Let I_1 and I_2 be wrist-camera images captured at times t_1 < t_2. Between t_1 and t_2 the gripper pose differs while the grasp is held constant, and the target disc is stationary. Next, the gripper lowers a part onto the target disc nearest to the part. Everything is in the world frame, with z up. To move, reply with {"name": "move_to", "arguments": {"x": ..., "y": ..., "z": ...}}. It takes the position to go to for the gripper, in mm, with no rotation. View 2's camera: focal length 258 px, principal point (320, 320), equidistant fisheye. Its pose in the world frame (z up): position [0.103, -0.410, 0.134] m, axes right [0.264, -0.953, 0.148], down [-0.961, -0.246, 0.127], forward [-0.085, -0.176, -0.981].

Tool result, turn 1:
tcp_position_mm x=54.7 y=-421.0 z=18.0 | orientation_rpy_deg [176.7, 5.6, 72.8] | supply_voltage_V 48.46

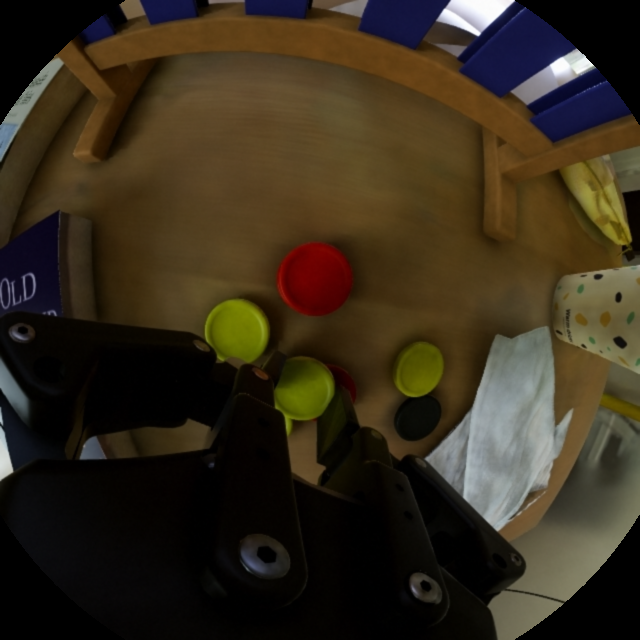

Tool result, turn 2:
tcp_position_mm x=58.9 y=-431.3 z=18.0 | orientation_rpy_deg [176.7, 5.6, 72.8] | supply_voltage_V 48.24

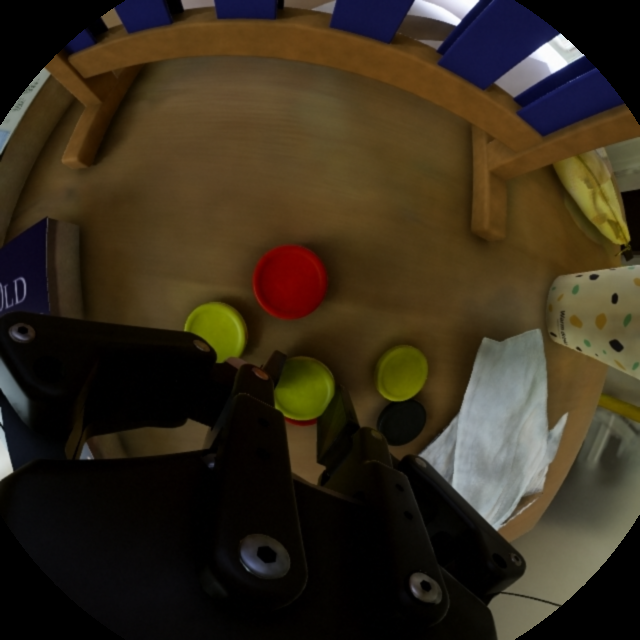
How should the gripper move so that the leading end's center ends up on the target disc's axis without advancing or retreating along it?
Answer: {"name": "move_to", "arguments": {"x": 51.4, "y": -435.0, "z": 18.0}}

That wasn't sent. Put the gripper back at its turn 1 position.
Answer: {"name": "move_to", "arguments": {"x": 54.7, "y": -421.0, "z": 18.0}}

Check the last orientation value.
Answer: [176.7, 5.6, 72.8]
